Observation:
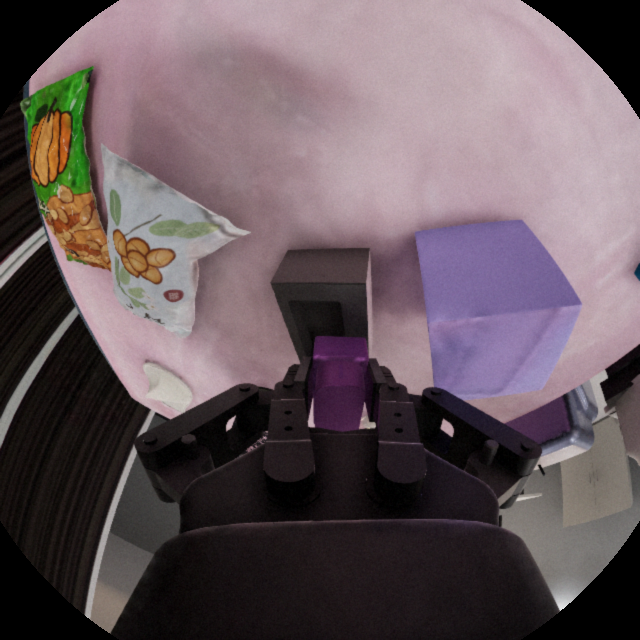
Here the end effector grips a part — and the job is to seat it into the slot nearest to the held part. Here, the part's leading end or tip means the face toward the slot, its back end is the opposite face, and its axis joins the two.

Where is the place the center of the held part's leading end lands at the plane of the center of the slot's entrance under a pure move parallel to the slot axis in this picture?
(342, 354)
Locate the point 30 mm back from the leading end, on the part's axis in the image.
(337, 411)
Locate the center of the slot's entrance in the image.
(321, 336)
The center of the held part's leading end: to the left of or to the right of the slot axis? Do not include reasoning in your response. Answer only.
right
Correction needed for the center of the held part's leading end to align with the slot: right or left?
left
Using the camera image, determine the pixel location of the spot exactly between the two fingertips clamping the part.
(339, 377)
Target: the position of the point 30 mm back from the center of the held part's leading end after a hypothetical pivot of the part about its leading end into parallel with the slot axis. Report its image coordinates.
(329, 418)
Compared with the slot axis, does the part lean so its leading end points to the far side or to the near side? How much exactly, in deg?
far side, 18 deg
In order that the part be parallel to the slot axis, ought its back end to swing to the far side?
yes
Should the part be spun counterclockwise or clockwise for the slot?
Counterclockwise
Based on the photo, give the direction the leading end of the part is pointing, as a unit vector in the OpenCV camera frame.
[0.05, -0.52, 0.85]
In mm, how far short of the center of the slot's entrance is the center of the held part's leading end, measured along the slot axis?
17.5 mm
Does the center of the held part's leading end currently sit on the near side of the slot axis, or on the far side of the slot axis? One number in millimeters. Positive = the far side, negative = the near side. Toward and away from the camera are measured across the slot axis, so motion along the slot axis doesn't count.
14.3
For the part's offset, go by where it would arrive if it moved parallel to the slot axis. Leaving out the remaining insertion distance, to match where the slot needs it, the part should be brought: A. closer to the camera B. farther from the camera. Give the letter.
A
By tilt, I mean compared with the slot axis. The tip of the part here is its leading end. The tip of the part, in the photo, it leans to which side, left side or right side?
left
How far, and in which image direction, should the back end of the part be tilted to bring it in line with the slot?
7° to the left
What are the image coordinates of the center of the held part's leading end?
(337, 375)
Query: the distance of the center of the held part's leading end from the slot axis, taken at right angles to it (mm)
21.2 mm
